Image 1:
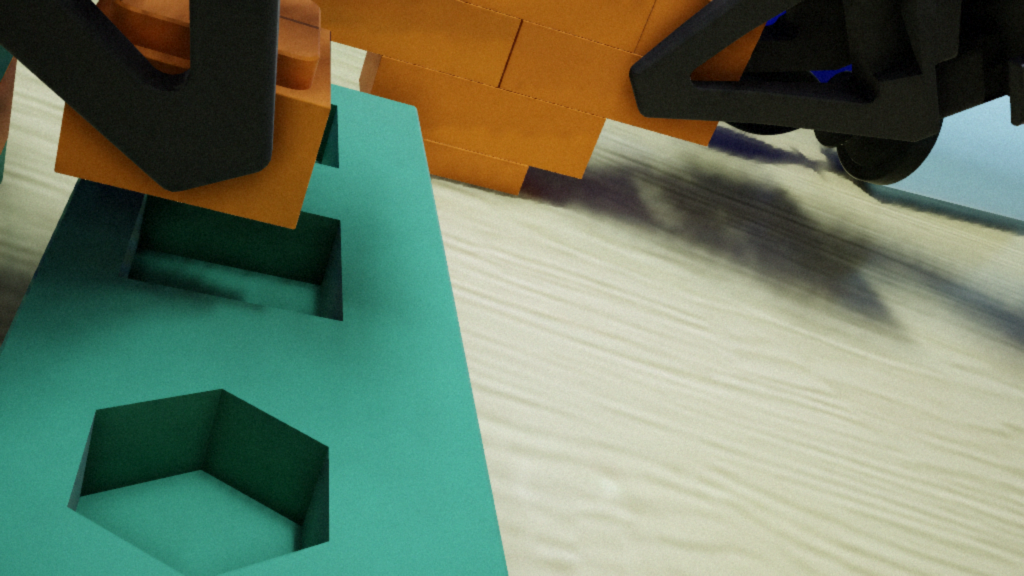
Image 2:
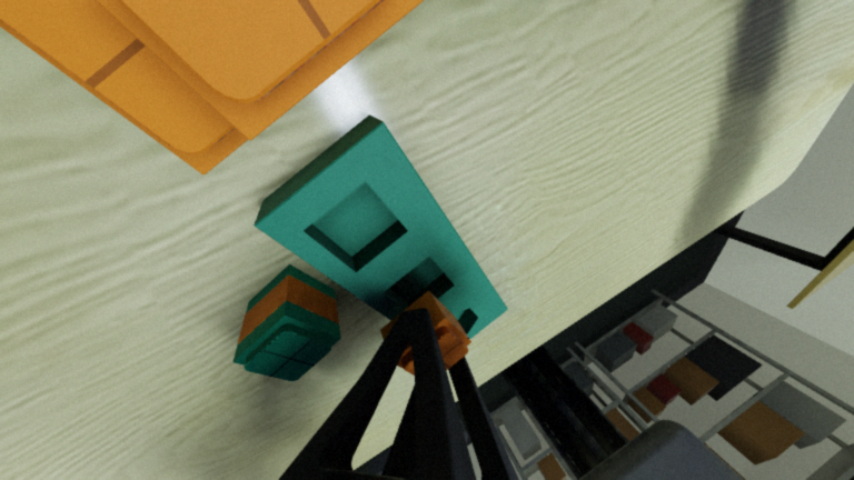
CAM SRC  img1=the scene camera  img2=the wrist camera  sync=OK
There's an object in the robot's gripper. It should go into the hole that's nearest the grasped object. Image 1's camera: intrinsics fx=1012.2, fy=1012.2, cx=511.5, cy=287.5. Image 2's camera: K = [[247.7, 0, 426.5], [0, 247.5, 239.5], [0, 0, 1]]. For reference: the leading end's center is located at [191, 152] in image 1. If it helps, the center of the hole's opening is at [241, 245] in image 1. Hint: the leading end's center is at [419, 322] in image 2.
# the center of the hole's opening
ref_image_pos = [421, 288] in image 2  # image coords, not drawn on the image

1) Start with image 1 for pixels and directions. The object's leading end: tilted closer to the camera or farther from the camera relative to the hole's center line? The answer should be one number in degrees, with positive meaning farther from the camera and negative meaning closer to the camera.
0.4
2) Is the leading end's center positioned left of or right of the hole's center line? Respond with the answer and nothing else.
left
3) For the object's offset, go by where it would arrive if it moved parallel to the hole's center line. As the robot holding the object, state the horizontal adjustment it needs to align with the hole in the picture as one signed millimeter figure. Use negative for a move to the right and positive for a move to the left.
-10.3 mm
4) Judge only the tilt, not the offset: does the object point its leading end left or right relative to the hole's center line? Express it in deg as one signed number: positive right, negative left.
-0.9
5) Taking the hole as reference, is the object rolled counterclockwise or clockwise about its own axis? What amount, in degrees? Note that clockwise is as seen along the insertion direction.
0.2 degrees clockwise
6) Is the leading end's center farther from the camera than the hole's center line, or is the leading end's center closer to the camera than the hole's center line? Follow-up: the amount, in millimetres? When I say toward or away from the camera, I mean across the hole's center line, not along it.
3.8 mm closer
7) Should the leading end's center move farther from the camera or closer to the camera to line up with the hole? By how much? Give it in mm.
3.8 mm farther
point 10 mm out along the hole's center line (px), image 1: [255, 191]
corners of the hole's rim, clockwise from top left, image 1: [150, 176], [340, 220], [343, 321], [117, 276]
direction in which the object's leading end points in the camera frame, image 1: [-0.35, 0.81, 0.46]
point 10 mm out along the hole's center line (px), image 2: [427, 300]
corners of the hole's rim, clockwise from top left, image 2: [382, 293], [429, 255], [454, 285], [413, 317]
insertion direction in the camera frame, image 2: [-0.38, -0.49, 0.78]
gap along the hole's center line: 15.8 mm
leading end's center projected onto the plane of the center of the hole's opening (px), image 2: [410, 302]
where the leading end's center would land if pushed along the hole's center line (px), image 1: [173, 242]
